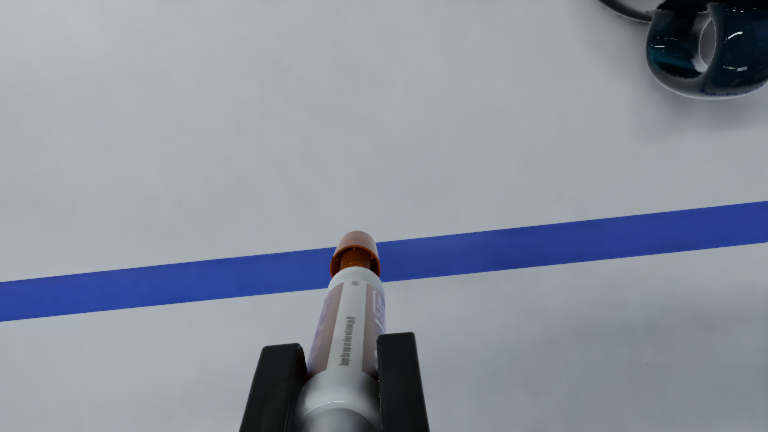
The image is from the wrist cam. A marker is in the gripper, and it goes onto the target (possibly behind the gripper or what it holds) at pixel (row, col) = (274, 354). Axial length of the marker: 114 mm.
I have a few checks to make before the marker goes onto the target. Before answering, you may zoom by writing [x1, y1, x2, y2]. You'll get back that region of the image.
[270, 220, 440, 390]
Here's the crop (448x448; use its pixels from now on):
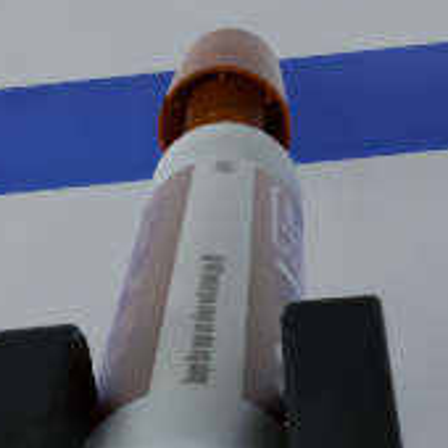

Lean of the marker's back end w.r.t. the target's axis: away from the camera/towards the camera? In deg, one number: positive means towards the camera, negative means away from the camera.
+8

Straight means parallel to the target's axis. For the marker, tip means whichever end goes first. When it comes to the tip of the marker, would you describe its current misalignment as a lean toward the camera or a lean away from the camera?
Away

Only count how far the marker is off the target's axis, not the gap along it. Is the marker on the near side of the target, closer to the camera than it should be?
Yes

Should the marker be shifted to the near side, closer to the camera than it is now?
No

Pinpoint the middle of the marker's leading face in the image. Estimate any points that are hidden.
[226, 194]

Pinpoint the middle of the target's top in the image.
[222, 144]

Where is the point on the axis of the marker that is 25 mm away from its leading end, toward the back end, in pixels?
[219, 259]

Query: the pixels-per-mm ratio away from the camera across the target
7.1

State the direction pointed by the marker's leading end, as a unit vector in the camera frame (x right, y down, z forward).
[-0.02, -0.14, 0.99]

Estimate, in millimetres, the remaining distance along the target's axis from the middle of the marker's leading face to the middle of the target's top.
25 mm

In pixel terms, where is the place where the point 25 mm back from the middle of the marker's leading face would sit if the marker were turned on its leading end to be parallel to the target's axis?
[215, 292]

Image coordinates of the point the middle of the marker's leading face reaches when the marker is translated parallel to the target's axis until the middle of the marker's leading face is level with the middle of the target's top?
[235, 119]

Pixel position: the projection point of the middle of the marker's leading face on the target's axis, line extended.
[212, 223]
